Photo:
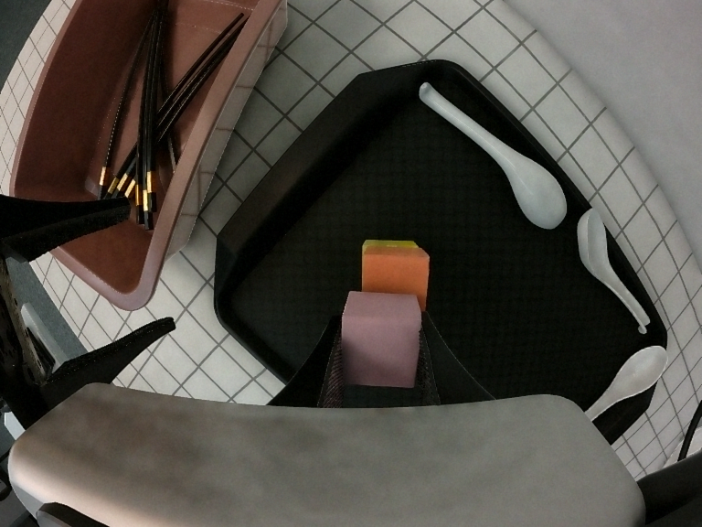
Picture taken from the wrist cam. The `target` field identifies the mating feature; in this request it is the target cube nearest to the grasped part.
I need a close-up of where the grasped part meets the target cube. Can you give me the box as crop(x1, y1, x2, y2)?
crop(260, 200, 500, 440)
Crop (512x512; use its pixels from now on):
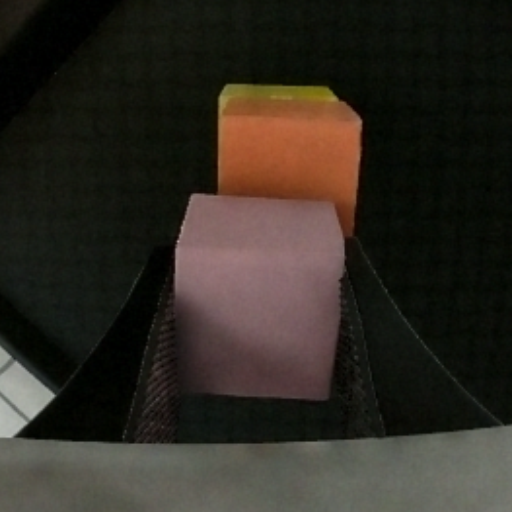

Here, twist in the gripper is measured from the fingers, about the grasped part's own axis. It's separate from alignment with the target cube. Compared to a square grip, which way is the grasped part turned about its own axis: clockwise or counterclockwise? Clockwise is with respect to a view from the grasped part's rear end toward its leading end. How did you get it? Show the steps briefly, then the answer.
Across its leading end, its midline runs from x=188, y=258 to x=326, y=266
Square in the fingers, that would run from x=188, y=265 to x=327, y=259
So it's rolled about 6° clockwise
Answer: clockwise

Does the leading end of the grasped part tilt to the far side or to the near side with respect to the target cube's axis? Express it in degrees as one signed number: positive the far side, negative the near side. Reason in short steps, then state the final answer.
Leading end at x=257, y=262
30 mm back along its center line: x=256, y=320
If it were straight, that would be at x=254, y=311
The difference has a component of 9.0 px to the far side
At about 4.41 px/mm, that's 9.0 / 4.41 = 2.0 mm
Its rear end leans asin(2.0 / 30) = 4° that way, so its leading end points to the near side
Answer: -4

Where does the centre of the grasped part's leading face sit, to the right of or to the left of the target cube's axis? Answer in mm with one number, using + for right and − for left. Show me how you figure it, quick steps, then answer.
Leading end at x=257, y=262, target cube at x=288, y=187
Gap along the axis ≈ 3.7 mm
Pushed straight on, it lands at x=258, y=257
Its miss has a component of 31.3 px left
Scale that way ≈ 4.06 px/mm
Offset = 31.3 / 4.06 = 7.7 mm
Answer: -7.7

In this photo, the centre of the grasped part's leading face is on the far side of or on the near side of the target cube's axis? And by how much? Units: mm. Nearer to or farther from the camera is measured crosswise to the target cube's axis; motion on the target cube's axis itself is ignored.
far side, 17.9 mm

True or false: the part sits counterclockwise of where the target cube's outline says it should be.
False.

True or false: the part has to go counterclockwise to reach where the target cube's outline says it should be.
True.
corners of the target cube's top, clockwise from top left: x=219, y=114, x=362, y=118, x=354, y=257, x=216, y=252
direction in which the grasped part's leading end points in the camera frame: [0.09, -0.23, 0.97]
